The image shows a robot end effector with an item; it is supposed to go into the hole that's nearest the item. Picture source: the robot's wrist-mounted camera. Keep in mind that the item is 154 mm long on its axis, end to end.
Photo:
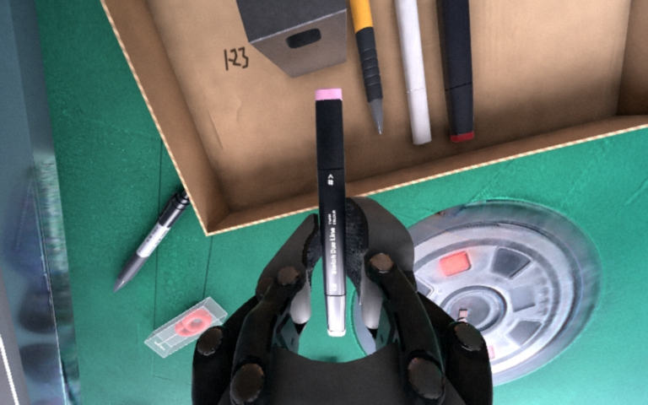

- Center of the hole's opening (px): (303, 39)
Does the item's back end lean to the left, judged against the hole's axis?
Yes
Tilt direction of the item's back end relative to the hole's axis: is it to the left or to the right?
Left
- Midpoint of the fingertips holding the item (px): (332, 216)
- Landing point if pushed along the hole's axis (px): (316, 35)
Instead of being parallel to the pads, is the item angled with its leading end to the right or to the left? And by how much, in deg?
Right, 1°
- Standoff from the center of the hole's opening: 22.2 mm
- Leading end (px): (328, 89)
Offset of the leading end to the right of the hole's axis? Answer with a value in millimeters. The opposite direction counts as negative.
6.0
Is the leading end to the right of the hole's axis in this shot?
Yes
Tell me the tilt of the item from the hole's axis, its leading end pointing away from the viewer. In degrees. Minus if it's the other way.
-1
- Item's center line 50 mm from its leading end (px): (331, 189)
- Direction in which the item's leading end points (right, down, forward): [-0.05, -0.94, -0.34]
